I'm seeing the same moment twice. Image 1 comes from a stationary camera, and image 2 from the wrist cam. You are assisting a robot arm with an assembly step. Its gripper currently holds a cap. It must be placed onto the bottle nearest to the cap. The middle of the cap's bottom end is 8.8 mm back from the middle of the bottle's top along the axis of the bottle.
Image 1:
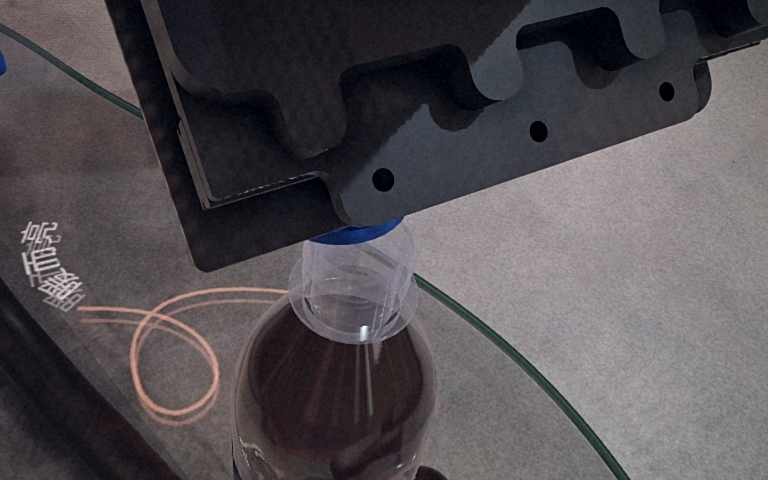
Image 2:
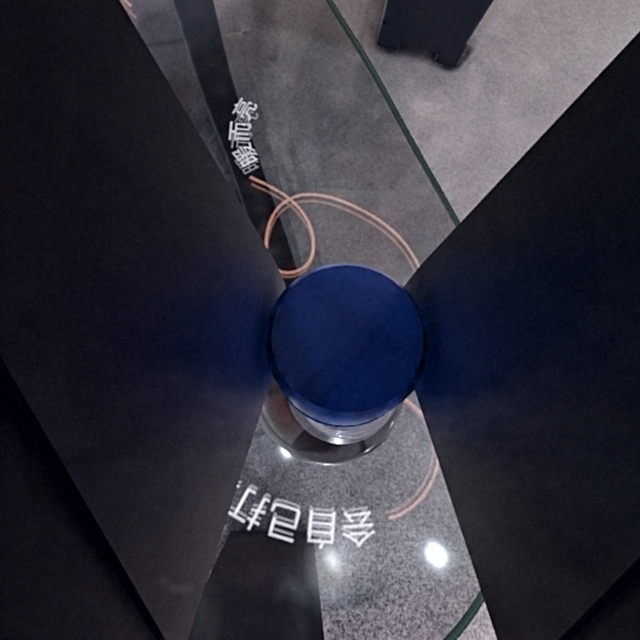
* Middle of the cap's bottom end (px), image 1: [341, 199]
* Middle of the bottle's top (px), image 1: [362, 240]
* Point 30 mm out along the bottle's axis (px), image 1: [379, 138]
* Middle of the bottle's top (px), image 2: [350, 384]
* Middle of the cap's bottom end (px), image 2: [342, 356]
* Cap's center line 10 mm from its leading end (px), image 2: [344, 346]
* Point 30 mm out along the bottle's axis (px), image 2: [376, 383]
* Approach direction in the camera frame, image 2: [-0.06, 0.18, 0.98]
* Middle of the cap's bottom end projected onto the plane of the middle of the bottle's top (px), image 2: [337, 359]
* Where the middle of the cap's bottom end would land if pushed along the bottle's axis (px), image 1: [338, 226]

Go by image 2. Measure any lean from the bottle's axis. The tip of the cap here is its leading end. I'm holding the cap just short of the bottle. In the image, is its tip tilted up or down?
Down

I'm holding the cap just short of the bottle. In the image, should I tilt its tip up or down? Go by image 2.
Up

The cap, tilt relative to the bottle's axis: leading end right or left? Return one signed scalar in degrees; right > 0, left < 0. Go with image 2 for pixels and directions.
4

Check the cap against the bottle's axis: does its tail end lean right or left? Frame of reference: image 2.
Left

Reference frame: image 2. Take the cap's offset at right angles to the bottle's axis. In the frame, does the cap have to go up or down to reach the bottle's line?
It has to go down in the frame.

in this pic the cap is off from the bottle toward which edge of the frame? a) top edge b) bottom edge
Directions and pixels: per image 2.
a

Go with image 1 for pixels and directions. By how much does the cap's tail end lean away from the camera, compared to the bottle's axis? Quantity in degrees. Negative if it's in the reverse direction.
4

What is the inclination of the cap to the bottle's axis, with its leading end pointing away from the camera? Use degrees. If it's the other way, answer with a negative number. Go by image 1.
-4
